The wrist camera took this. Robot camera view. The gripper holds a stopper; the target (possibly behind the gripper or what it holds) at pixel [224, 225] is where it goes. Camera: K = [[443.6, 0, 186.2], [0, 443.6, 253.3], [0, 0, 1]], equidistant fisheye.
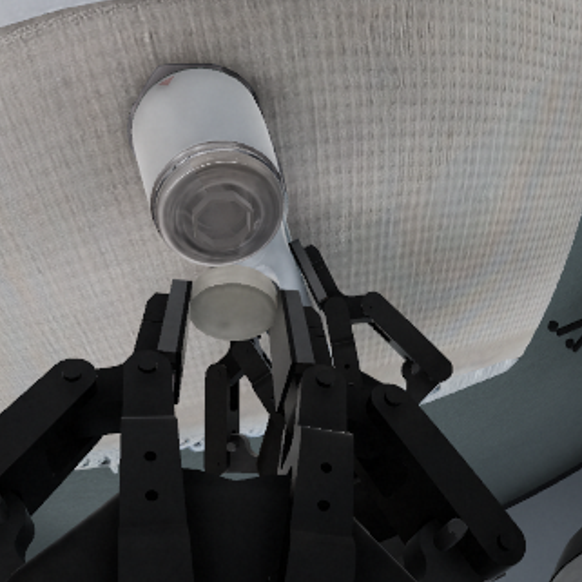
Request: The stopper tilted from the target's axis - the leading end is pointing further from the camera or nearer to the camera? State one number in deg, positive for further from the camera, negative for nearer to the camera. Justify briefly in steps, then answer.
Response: If it were straight, the stopper would be seen about 43° from end-on
It's seen about 47° from end-on
Its tail end leans 47 - 43 = 4° further from the camera, so its leading end points nearer to the camera
Answer: -4

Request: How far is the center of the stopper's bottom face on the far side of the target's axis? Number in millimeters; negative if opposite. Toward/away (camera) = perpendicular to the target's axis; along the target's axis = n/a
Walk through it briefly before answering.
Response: Leading end at [233, 296], target at [224, 225]
Gap along the axis ≈ 28.5 mm
Pushed straight on, it lands at [222, 249]
Its miss has a component of 22.9 px further from the camera
Scale that way ≈ 2.09 px/mm
Offset = 22.9 / 2.09 = 11.0 mm
Answer: +11.0

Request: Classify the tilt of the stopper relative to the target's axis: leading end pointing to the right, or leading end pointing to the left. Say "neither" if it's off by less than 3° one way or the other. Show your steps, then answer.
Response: Leading end at [233, 296]
10 mm back along its center line: [232, 318]
If it were straight, that would be at [237, 316]
The difference has a component of 5.3 px to the left
At about 3.01 px/mm, that's 5.3 / 3.01 = 1.8 mm
Its tail end leans asin(1.8 / 10) = 10° that way, so its leading end points to the right
Answer: right

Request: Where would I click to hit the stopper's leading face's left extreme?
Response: [191, 301]

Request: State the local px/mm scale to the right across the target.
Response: 2.6
